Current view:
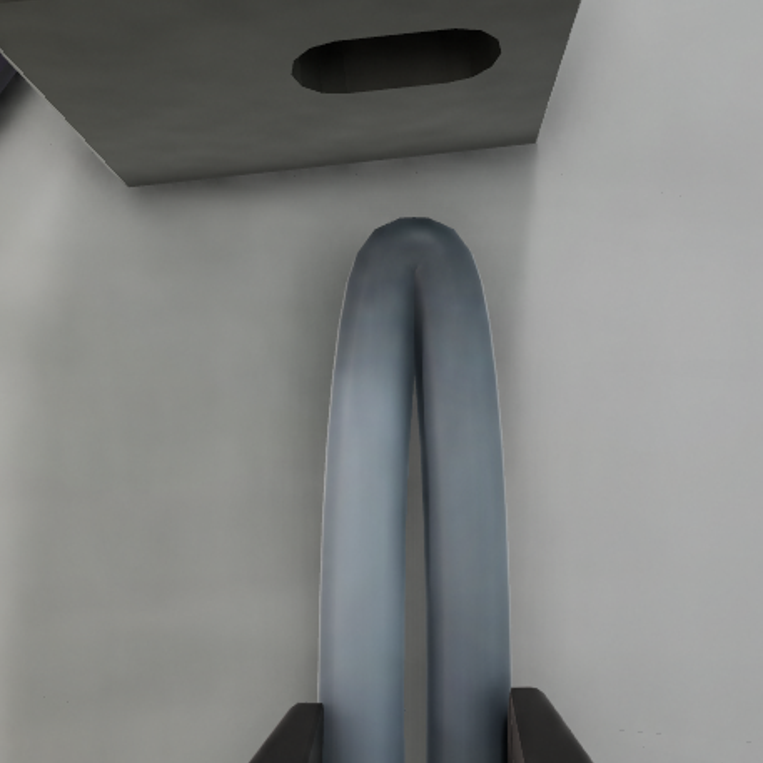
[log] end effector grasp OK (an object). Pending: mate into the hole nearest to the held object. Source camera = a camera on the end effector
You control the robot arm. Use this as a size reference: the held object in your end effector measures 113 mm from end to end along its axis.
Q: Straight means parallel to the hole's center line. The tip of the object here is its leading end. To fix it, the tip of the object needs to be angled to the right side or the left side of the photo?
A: It needs to be angled to the left side.
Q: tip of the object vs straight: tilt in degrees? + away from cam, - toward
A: +2.6°
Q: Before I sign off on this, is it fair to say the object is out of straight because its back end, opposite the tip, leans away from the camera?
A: No
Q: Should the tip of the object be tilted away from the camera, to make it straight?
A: No
